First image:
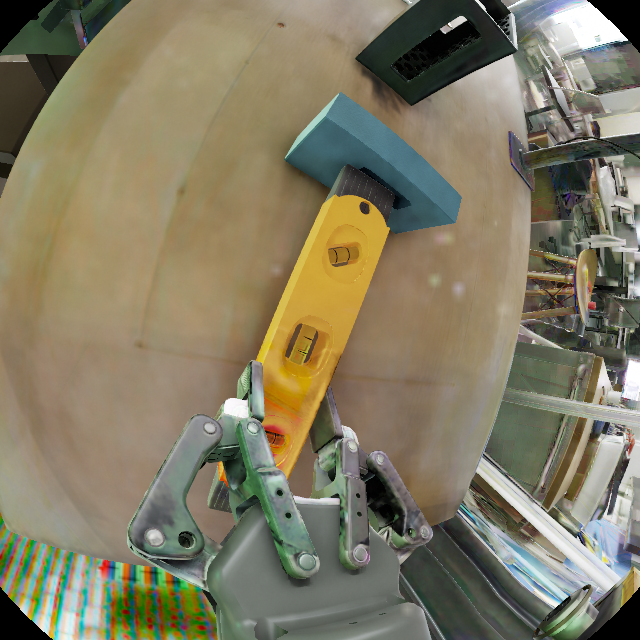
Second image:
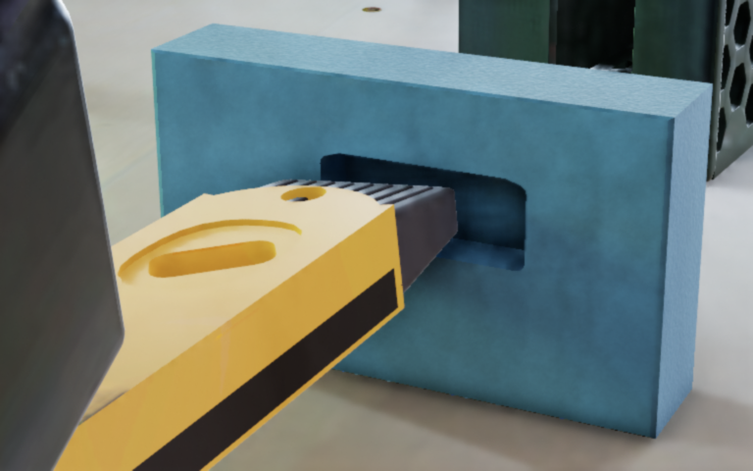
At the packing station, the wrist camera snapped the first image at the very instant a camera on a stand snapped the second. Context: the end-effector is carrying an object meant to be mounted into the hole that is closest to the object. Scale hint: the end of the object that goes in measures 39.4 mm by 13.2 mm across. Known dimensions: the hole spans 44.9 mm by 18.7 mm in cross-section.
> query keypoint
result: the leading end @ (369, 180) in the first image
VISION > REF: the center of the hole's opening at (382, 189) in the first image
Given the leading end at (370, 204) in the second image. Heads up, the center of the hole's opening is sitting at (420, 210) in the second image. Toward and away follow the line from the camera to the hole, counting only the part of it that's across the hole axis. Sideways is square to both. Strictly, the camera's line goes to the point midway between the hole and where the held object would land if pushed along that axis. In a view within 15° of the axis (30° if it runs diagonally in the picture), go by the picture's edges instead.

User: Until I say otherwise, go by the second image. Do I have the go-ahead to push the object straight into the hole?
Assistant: Not yet. Twist the object 6 degrees clockwise, as seen from its rear end. Move the object 6.8 mm toward the bottom of the picture and 8.7 mm nearer to the camera. Then slide it straight in.
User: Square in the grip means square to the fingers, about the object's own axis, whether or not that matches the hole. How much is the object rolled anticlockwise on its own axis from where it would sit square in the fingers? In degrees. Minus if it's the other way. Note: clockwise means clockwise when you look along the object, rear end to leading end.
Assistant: 5
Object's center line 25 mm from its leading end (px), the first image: (357, 210)
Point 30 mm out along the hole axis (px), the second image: (350, 261)
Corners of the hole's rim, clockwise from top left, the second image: (319, 150), (526, 181), (524, 272), (321, 236)
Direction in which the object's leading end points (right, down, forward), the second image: [0.45, -0.33, 0.83]
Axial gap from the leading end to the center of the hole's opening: 0.1 mm
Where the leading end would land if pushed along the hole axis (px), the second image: (370, 203)
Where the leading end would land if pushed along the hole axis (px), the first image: (369, 180)
